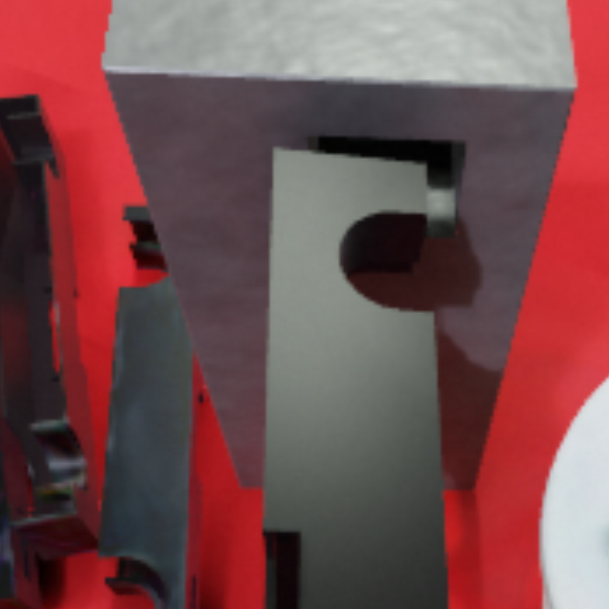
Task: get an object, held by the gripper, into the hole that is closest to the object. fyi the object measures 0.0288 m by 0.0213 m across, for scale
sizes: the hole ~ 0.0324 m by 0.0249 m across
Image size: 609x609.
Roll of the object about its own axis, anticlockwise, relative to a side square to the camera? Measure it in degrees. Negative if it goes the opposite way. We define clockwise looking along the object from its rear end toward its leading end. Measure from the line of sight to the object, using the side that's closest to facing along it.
-4
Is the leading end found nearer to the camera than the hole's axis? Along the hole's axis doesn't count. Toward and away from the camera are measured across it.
yes
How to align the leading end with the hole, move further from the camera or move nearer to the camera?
further
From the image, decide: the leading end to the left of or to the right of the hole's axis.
left
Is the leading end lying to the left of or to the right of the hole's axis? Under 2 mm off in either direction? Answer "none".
left
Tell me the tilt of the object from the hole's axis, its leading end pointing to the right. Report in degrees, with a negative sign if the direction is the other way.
-1
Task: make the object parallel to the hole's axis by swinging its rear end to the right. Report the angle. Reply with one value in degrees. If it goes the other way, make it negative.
-1
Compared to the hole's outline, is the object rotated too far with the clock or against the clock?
with
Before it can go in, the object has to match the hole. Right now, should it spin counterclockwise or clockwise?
counterclockwise
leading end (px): [347, 201]
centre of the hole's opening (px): [386, 190]
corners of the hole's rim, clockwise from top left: [306, 135], [467, 141], [455, 237], [314, 232]
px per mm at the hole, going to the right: 4.6
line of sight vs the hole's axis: 42°
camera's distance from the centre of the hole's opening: 19.3 cm
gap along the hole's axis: 11 mm
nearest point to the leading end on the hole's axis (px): [386, 230]
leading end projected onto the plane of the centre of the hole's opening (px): [348, 159]
